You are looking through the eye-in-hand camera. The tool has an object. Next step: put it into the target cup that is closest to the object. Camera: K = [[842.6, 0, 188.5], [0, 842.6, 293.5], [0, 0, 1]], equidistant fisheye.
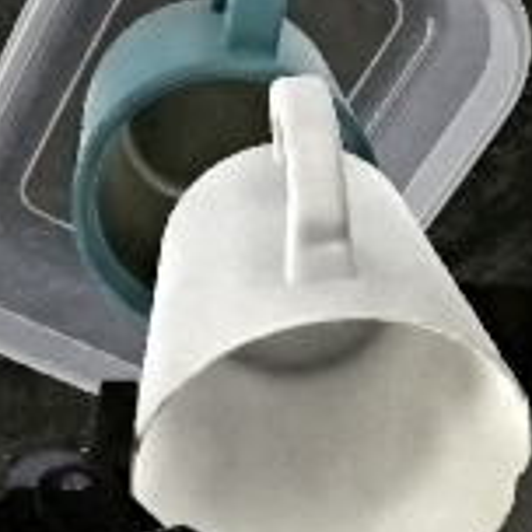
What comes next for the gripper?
Shift the object 12.4 mm left and 11.9 mm closer to the camera. Then push it straight in.
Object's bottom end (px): [289, 261]
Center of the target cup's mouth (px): [228, 213]
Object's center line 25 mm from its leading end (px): [300, 313]
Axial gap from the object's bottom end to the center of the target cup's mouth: 10.3 mm
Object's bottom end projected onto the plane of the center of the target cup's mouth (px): [283, 242]
